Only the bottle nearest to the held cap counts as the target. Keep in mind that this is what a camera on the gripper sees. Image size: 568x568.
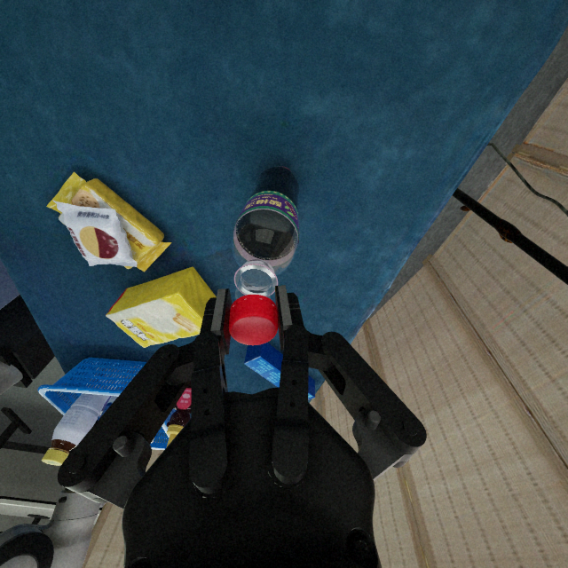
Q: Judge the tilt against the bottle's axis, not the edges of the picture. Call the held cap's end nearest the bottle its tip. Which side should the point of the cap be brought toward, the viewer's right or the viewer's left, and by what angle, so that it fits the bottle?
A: The viewer's right, 8°

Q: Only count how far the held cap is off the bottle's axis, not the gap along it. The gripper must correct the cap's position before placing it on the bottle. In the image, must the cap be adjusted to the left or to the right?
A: To the left

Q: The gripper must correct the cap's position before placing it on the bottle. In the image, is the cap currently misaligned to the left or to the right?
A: To the right
